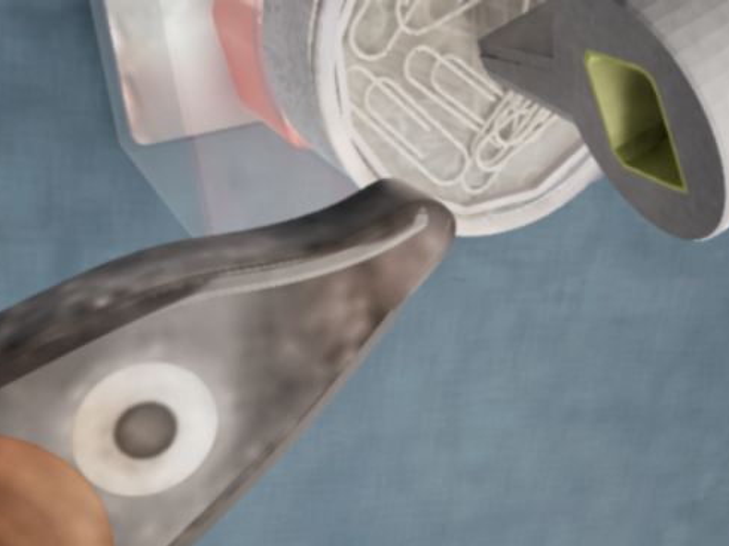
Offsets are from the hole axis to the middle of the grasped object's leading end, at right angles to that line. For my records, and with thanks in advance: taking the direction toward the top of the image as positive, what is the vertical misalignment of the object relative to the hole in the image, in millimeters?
+4 mm
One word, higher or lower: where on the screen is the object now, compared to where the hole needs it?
higher
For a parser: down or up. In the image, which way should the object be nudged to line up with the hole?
down
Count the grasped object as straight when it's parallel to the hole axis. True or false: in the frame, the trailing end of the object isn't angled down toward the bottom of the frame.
False
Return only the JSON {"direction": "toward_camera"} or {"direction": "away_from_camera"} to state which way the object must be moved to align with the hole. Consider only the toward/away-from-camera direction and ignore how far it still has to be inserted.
{"direction": "away_from_camera"}
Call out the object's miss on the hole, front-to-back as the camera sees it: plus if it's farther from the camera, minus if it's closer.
-4 mm
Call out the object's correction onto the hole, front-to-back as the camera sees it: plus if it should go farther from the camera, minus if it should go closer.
+4 mm
